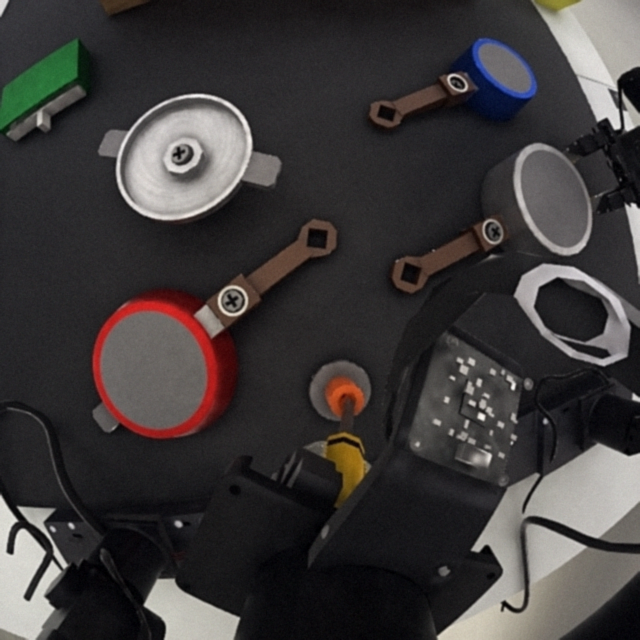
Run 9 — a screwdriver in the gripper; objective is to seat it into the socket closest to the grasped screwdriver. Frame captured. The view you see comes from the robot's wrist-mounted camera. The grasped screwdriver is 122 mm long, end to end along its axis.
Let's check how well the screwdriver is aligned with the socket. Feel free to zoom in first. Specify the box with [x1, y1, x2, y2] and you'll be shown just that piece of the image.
[290, 360, 390, 460]
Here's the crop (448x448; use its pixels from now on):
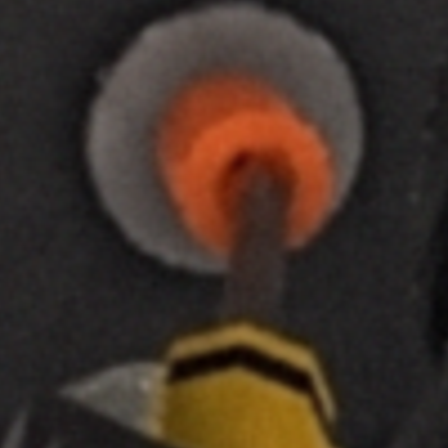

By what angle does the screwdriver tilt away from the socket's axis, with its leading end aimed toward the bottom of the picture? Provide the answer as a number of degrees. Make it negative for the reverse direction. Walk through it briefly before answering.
Leading end at (266, 187)
50 mm back along its center line: (246, 341)
If it were straight, that would be at (330, 280)
The difference has a component of 61.7 px toward the bottom of the picture
At about 6.31 px/mm, that's 61.7 / 6.31 = 9.8 mm
Its back end leans asin(9.8 / 50) = 11° that way, so its leading end points toward the top of the picture
Answer: -11

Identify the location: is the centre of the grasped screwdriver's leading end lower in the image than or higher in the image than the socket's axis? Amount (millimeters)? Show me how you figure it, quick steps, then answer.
Leading end at (266, 187), socket at (255, 185)
Gap along the axis ≈ 1.9 mm
Pushed straight in, it lands at (264, 184)
Its miss has a component of 1.1 px toward the top of the picture
Scale that way ≈ 5.36 px/mm
Offset = 1.1 / 5.36 = 0.2 mm
Answer: 0.2 mm higher

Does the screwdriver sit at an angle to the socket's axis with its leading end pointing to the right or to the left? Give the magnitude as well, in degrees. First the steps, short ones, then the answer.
Leading end at (266, 187)
50 mm back along its center line: (246, 341)
If it were straight, that would be at (330, 280)
The difference has a component of 78.6 px to the left
At about 6.74 px/mm, that's 78.6 / 6.74 = 11.7 mm
Its back end leans asin(11.7 / 50) = 14° that way, so its leading end points to the right
Answer: 14° right
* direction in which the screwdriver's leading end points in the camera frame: [0.14, -0.23, 0.96]
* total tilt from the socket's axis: 18°
